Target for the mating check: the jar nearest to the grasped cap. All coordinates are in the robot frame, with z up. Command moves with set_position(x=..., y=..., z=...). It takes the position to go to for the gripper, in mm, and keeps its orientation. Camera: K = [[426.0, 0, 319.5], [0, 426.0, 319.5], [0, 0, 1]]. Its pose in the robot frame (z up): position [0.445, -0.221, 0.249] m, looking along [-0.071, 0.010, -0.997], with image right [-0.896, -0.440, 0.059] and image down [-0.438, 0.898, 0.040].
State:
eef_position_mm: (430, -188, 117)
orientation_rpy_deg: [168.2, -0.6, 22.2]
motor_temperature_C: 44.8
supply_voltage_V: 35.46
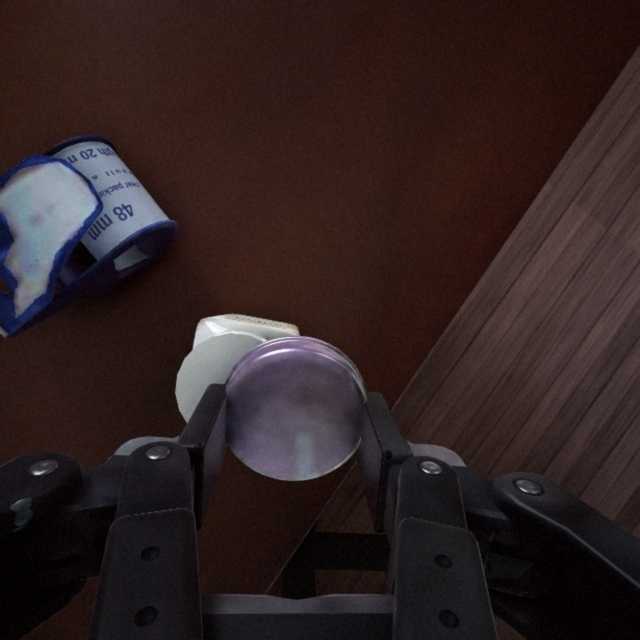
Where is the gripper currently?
(430, -188, 117)
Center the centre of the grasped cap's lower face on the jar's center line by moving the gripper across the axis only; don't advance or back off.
set_position(x=450, y=-180, z=117)
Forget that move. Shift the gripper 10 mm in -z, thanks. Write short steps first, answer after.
Now at (430, -188, 117)
Move by (0, 0, -10)
x: 430 + 0 = 430
y: -188 + 0 = -188
z: 117 - 10 = 107
Final answer: set_position(x=430, y=-188, z=107)
